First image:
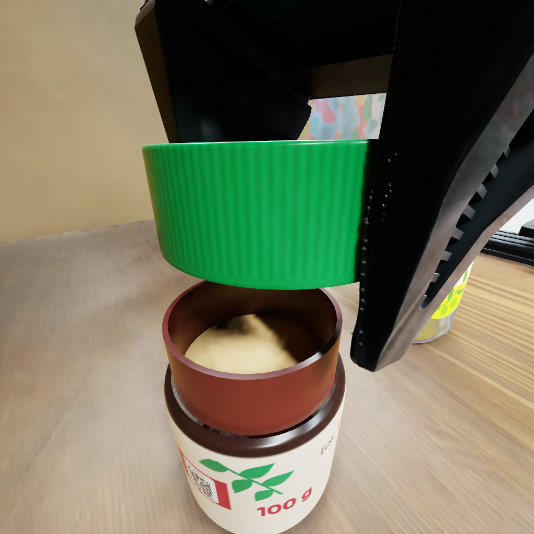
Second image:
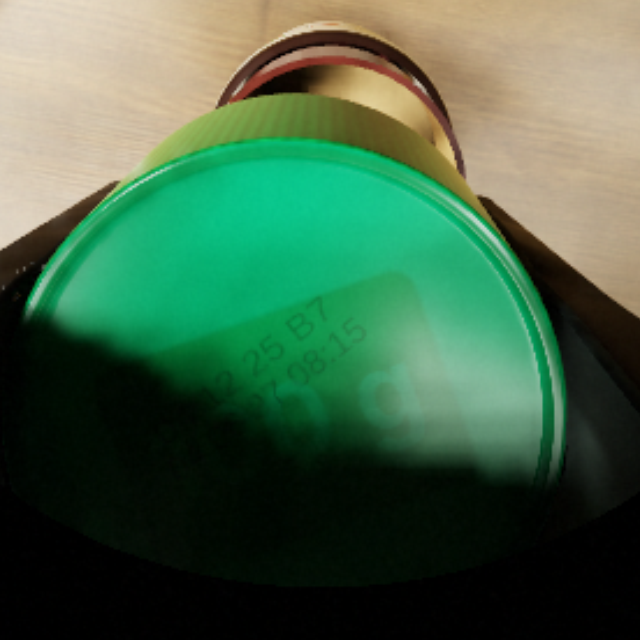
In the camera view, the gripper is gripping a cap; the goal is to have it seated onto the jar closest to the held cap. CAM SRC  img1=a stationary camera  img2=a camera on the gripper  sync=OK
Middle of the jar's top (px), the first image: (253,307)
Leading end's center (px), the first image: (281,232)
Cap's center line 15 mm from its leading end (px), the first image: (281,180)
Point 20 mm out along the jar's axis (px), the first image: (250,253)
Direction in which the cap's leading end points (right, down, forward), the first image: [0.02, 0.90, 0.43]
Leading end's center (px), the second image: (295,297)
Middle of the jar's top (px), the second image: (331,191)
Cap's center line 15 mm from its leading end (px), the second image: (289,364)
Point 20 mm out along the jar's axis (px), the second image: (332,235)
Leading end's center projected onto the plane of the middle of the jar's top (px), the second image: (303,223)
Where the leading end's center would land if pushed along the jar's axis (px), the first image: (280,306)

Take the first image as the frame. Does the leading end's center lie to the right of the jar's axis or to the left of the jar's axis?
Right

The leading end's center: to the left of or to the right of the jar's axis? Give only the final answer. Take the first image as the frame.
Right

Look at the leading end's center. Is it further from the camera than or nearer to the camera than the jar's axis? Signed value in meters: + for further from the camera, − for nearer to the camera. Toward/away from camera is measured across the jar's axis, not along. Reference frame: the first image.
0.0004

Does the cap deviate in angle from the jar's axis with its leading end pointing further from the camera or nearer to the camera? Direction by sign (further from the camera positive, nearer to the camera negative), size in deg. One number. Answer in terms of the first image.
-0.6

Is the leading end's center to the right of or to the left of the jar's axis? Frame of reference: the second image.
Left
